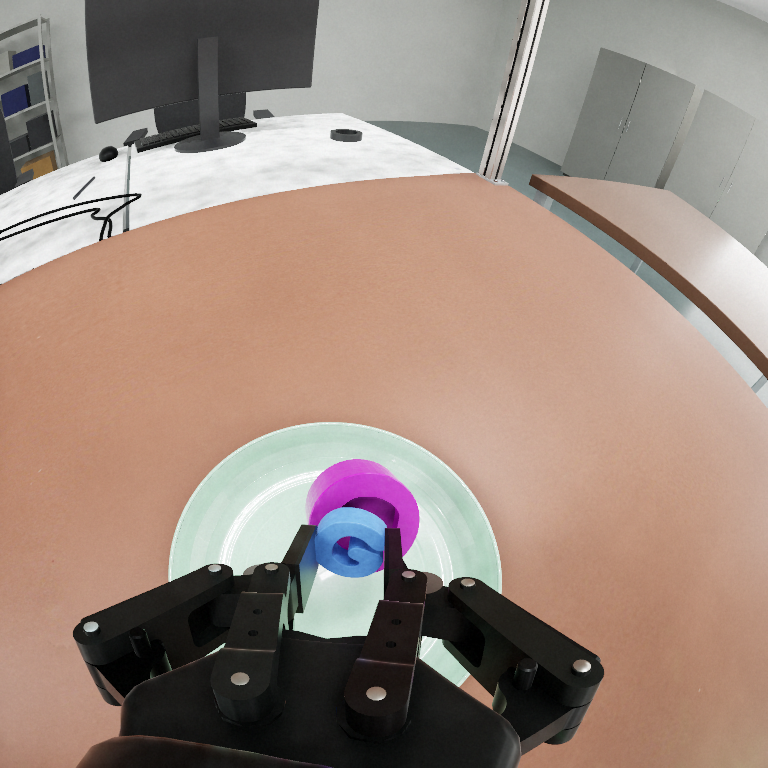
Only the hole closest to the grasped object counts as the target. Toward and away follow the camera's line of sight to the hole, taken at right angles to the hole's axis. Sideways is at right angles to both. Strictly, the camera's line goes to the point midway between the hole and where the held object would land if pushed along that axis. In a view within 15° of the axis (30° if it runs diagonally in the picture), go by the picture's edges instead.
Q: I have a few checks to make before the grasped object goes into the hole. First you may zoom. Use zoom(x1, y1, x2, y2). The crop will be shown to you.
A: zoom(240, 430, 440, 630)
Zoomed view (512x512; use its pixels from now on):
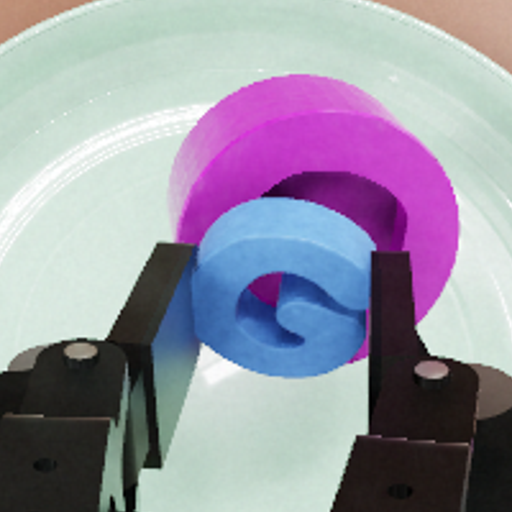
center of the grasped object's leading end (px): (286, 268)
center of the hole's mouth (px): (322, 248)
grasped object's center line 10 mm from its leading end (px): (281, 301)
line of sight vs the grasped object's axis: 36°
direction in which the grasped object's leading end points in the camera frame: [0.00, -0.22, 0.97]
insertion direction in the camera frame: [-0.25, -0.05, 0.97]
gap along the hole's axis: 8 mm
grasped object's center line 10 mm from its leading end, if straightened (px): (296, 292)
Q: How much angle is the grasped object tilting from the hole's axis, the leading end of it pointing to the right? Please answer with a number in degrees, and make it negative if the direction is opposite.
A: 17
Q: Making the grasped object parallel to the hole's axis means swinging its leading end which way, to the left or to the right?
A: left
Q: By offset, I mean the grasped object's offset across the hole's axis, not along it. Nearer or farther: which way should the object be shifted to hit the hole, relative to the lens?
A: Farther
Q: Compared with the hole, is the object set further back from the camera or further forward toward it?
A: Further forward
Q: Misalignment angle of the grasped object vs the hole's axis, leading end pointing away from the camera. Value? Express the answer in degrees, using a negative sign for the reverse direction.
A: -4
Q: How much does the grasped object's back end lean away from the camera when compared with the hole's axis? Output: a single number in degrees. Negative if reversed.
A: 4
